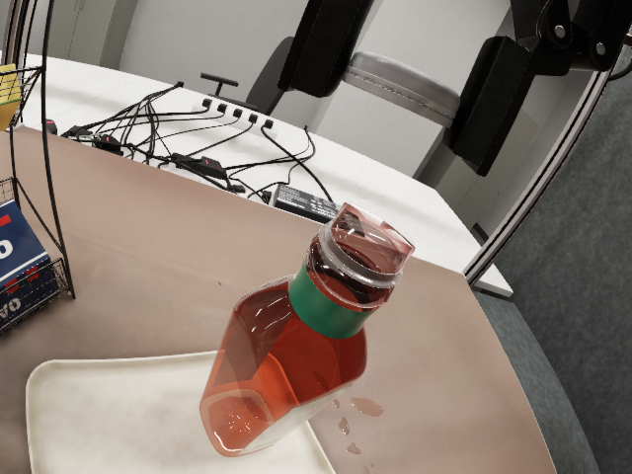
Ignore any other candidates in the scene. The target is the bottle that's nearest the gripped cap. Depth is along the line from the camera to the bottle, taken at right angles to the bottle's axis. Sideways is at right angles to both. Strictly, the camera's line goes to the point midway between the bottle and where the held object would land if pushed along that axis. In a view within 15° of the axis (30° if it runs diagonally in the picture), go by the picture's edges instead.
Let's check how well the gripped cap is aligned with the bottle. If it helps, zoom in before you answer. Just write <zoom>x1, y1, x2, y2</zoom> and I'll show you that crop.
<zoom>240, 10, 560, 330</zoom>
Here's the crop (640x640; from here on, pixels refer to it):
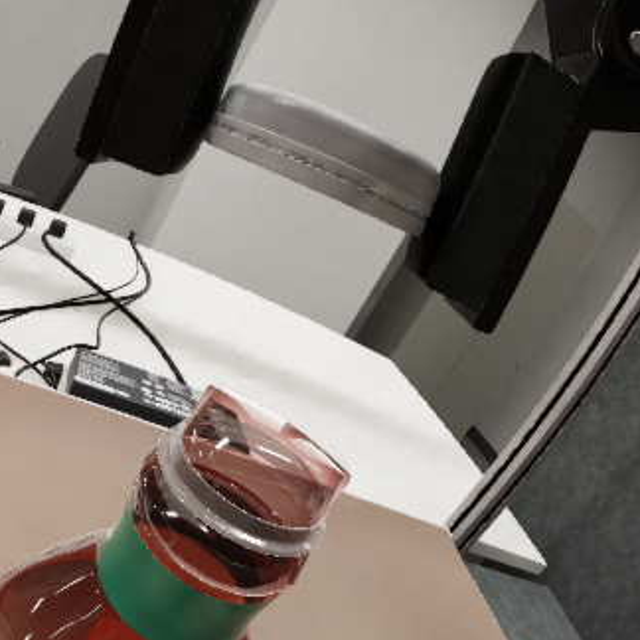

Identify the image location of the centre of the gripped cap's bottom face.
(313, 185)

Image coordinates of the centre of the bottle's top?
(280, 431)

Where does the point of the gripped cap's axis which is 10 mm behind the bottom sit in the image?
(335, 133)

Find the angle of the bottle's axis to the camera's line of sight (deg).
68

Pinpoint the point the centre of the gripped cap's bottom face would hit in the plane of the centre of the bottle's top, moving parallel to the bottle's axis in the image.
(195, 395)

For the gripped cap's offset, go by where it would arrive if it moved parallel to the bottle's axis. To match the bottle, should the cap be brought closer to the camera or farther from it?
Farther

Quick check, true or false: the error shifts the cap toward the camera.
True

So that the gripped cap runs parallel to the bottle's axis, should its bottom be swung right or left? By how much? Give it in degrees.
5° left

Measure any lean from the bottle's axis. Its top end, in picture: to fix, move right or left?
right

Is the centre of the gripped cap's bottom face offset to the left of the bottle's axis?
Yes

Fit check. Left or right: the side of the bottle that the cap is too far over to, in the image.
Left
